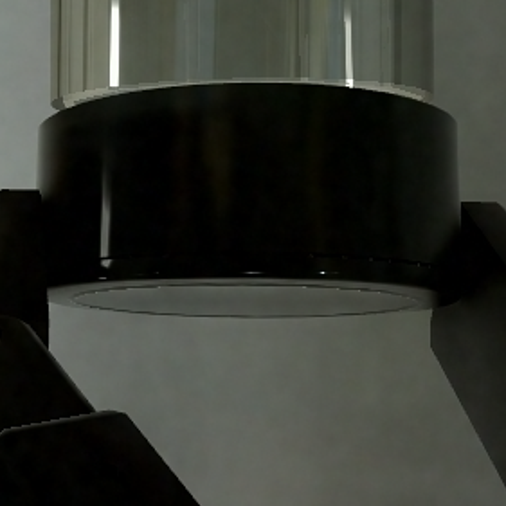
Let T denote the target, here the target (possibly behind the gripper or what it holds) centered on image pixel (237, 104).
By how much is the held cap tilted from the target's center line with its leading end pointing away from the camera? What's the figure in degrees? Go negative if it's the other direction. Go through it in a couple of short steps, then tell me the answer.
If it were straight, the held cap would be seen about 85° from end-on
It's seen about 77° from end-on
Its back end leans 85 - 77 = 8° toward the camera, so its leading end points away from the camera
Answer: 8
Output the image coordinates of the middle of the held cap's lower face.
(241, 135)
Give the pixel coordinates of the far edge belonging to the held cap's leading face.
(241, 174)
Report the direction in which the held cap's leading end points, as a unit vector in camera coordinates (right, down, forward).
[0.03, -0.99, 0.17]
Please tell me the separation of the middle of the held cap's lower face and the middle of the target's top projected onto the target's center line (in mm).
4.5 mm
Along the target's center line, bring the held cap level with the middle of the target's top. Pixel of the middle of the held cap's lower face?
(241, 101)
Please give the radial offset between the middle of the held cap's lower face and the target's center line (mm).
3.9 mm
